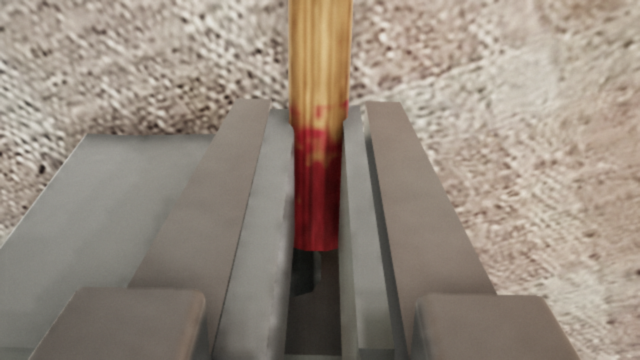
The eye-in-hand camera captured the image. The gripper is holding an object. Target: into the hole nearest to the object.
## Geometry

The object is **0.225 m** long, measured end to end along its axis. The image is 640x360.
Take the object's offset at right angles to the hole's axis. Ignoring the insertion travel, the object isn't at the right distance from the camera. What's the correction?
Bring it closer to the camera.
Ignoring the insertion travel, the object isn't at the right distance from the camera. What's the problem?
It's too far from the camera.
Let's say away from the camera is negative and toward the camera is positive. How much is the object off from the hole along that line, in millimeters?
-1.6 mm
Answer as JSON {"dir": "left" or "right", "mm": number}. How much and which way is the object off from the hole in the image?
{"dir": "right", "mm": 5.0}
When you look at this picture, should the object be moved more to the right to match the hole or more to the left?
left
